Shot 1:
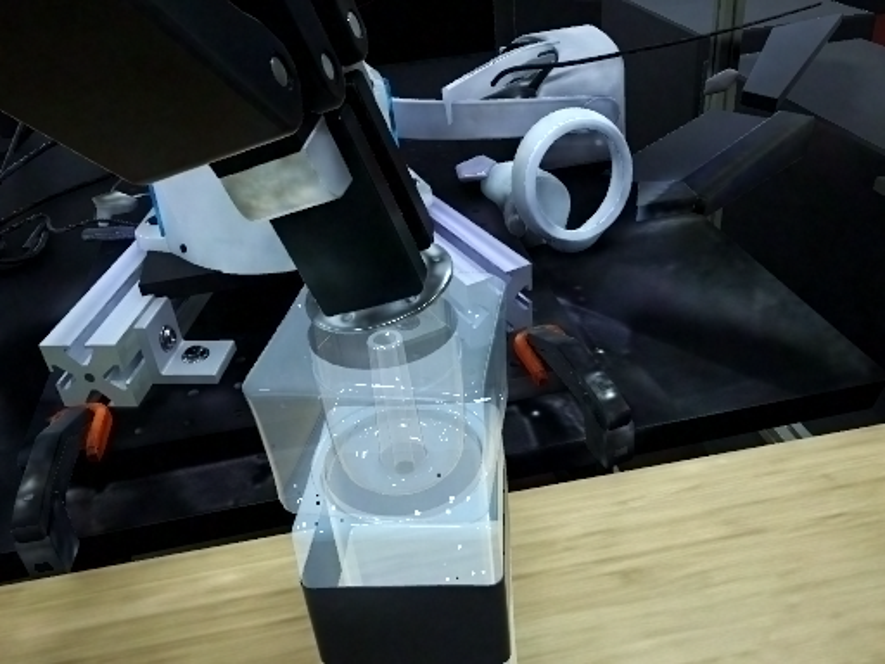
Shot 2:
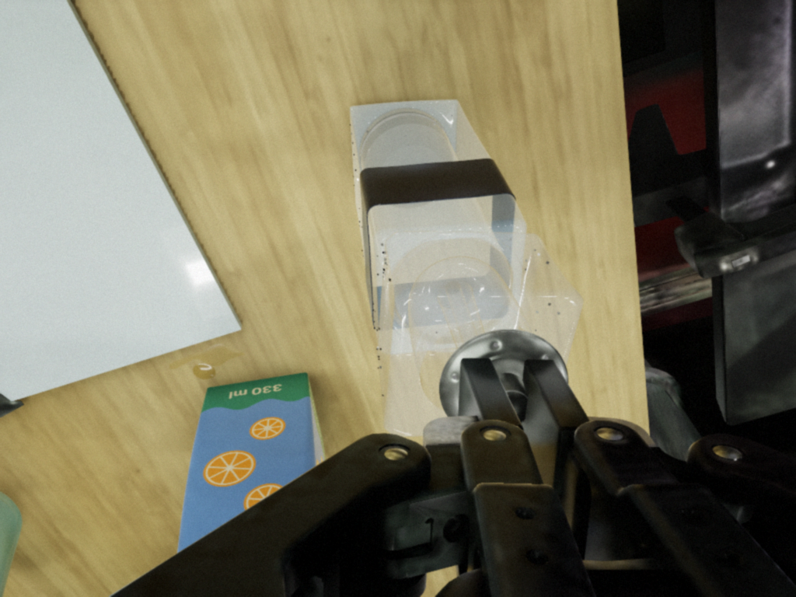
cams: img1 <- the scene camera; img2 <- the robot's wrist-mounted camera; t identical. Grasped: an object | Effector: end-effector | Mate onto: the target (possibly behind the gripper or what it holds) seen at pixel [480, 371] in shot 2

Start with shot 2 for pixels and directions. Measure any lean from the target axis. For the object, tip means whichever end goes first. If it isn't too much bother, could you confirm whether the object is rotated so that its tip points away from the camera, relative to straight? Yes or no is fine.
Yes
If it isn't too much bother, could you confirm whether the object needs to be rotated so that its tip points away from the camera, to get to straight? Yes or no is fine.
No
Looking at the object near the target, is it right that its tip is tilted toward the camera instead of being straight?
No
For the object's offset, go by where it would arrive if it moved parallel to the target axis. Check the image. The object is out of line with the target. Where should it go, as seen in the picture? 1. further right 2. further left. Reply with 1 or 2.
2
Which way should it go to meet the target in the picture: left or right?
Left
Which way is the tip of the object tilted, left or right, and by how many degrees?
Right, 2 degrees
